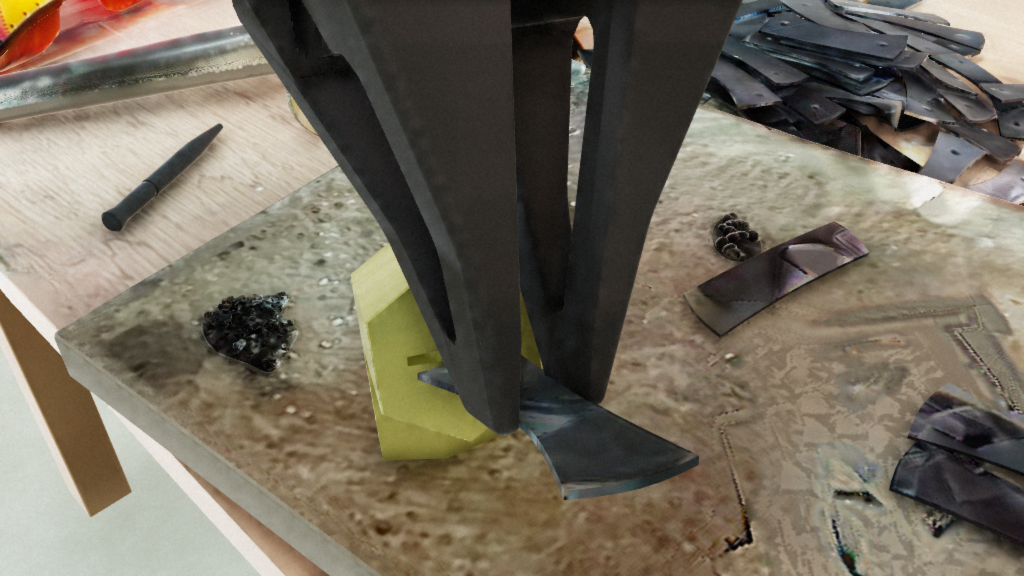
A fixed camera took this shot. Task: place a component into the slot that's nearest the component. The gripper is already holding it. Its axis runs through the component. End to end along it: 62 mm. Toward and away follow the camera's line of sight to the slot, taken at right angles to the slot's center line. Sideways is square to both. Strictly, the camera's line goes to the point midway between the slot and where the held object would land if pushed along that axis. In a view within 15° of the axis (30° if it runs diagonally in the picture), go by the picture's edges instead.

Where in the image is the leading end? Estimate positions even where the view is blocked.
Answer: [462, 361]
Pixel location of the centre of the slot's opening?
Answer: [457, 352]
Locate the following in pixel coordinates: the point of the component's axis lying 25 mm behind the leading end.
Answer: [521, 401]
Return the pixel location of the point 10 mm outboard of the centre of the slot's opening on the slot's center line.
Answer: [466, 368]
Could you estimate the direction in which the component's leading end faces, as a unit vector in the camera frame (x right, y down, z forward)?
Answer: [-0.42, -0.19, 0.89]
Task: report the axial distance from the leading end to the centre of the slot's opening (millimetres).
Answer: 6
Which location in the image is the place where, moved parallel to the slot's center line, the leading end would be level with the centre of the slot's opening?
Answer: [457, 353]
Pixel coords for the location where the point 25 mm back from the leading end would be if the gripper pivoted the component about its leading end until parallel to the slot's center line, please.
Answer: [488, 405]
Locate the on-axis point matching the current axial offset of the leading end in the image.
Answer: [462, 361]
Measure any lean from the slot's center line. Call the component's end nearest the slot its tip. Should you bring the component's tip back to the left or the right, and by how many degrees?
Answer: The right, 11°
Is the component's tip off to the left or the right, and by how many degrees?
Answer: The left, 11°
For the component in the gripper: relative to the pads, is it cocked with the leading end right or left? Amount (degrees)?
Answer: 1° left
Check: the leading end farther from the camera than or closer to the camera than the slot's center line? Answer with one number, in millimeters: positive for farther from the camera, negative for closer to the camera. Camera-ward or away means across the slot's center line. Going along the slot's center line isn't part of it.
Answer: 0
